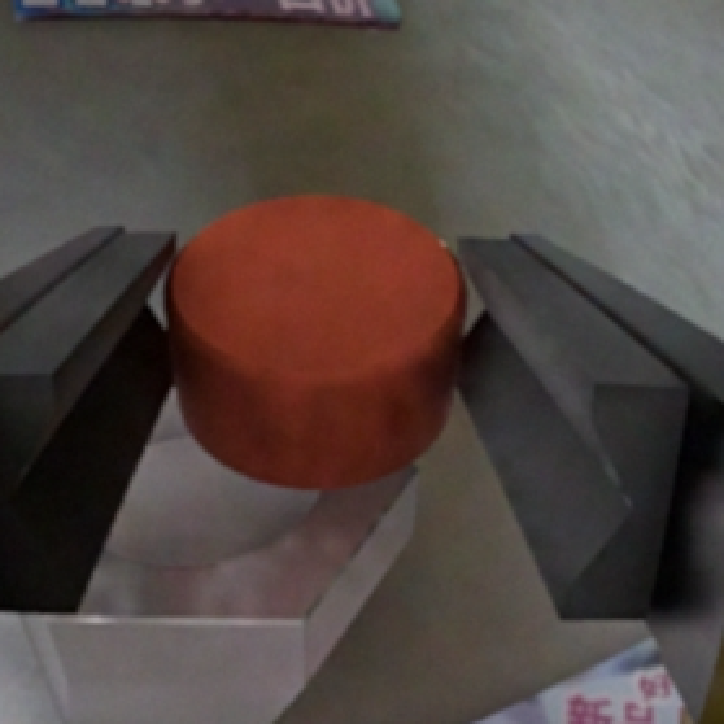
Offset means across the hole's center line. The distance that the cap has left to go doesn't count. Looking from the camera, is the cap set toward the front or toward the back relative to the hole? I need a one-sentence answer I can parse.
It is set toward the front.

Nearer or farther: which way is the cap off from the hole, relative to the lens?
Nearer

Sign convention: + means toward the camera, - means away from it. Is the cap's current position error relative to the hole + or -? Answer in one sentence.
The error is +.

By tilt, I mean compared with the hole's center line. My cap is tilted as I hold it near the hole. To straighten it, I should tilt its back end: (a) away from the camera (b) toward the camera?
a

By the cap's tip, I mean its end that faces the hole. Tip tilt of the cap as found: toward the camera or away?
As found, the tip is tilted 7° away from the camera.

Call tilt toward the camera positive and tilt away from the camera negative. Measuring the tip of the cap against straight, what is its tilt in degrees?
-7°

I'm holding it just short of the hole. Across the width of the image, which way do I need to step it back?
To the left.

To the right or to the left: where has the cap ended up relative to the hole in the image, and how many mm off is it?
To the right, 20 mm
